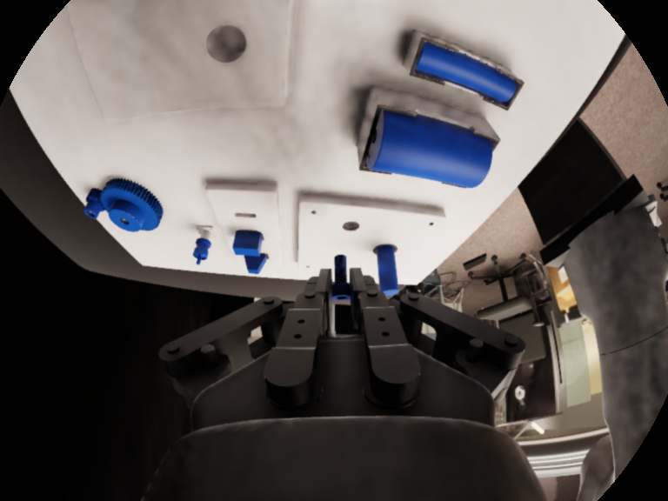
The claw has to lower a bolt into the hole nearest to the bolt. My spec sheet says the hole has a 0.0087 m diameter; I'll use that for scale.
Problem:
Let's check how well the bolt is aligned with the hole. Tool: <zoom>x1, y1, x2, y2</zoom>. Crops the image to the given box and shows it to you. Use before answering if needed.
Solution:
<zoom>260, 190, 410, 340</zoom>
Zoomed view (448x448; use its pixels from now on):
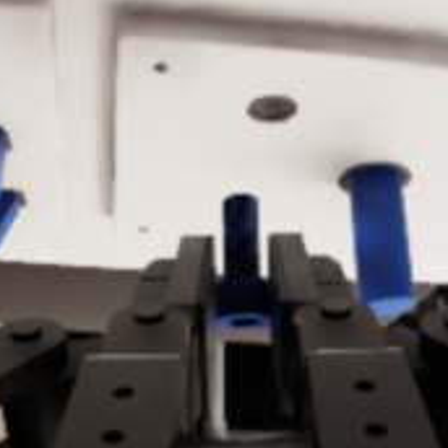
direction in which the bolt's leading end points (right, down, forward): [-0.01, -0.90, 0.44]
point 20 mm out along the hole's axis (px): x=275, y=178
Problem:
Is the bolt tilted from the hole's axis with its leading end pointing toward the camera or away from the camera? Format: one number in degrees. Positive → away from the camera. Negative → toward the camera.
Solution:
-3
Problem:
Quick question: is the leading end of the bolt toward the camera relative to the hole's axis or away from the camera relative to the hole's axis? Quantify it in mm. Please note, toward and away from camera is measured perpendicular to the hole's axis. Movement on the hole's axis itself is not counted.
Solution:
7.7 mm toward
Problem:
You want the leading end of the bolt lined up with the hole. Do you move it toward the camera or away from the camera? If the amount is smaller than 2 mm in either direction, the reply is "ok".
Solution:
away
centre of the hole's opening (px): x=272, y=109
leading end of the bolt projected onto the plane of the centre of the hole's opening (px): x=239, y=92
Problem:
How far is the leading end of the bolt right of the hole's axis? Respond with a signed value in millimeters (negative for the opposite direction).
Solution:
-8.2
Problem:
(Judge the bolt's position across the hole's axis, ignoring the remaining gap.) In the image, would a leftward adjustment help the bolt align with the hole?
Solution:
No
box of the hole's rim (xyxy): [254, 99, 289, 119]
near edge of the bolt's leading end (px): x=239, y=192
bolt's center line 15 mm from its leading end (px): x=241, y=263
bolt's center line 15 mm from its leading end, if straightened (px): x=240, y=262
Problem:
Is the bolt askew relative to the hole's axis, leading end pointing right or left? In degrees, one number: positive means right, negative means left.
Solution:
-1
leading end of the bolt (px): x=240, y=200
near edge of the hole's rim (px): x=272, y=99
